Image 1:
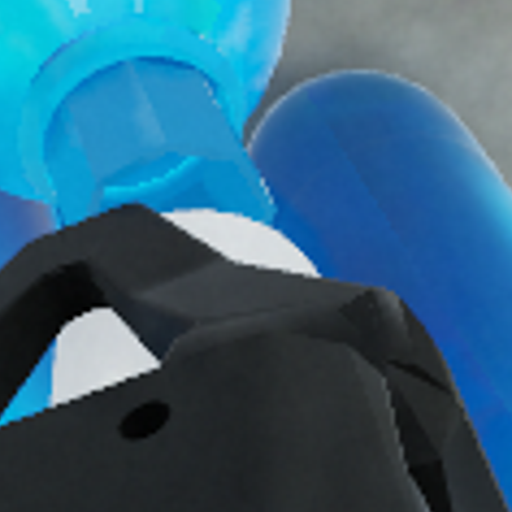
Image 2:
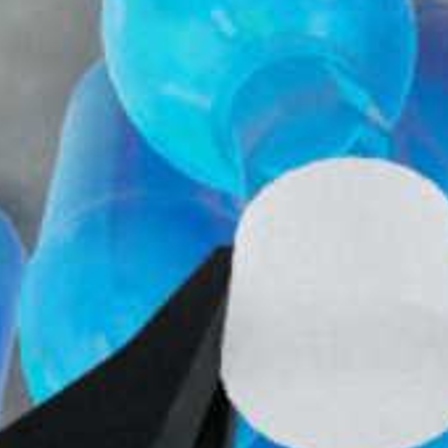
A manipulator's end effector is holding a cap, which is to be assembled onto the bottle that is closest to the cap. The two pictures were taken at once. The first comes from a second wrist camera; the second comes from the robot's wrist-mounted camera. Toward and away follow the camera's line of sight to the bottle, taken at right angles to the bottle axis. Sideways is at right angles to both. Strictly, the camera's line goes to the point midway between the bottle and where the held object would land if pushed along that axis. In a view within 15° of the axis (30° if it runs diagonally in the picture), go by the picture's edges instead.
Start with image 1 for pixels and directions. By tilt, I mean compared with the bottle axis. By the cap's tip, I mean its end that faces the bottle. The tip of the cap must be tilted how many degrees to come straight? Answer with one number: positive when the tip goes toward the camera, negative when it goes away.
+9.8°

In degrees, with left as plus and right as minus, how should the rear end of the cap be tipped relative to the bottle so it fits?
-9.5°

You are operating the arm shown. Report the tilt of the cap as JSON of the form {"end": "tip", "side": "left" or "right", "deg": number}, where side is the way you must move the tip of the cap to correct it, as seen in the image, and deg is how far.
{"end": "tip", "side": "left", "deg": 9.5}

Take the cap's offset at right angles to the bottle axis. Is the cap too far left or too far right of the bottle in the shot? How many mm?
Left, 2.4 mm
